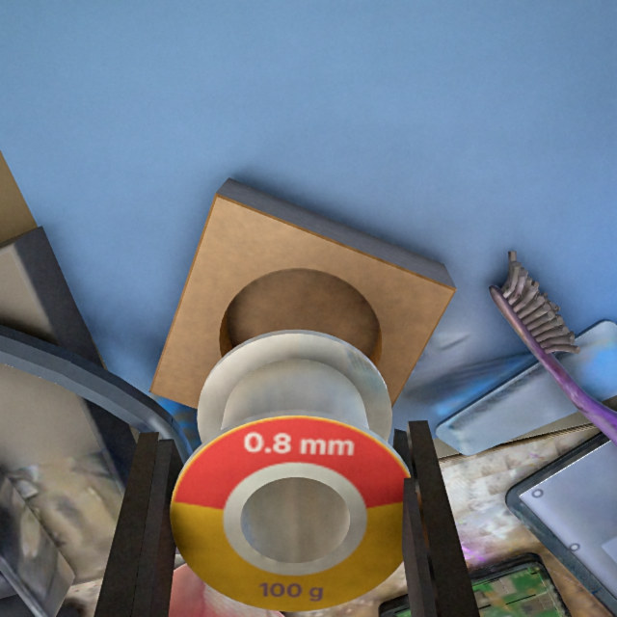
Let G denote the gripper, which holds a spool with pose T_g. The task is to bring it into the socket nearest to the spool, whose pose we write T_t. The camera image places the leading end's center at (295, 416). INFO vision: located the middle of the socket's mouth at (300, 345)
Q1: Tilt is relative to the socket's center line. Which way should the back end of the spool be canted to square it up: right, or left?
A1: It should be canted left.

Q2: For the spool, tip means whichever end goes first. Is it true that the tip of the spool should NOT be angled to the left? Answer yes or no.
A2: yes

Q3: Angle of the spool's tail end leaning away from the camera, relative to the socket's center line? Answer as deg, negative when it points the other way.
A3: -1

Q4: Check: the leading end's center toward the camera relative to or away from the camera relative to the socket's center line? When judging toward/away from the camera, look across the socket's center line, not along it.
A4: away

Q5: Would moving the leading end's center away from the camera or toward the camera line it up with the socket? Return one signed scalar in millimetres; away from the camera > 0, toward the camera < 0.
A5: -3

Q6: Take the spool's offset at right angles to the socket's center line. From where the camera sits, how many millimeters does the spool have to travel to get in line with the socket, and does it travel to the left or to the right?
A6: 1 mm, to the left

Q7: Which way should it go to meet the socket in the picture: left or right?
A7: Left
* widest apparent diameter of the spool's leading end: 192 px
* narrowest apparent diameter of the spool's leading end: 163 px
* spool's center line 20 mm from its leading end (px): (295, 465)
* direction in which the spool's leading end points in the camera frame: [-0.02, -0.38, 0.92]
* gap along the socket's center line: 34 mm
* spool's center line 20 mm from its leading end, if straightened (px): (289, 466)
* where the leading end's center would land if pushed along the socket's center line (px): (302, 355)
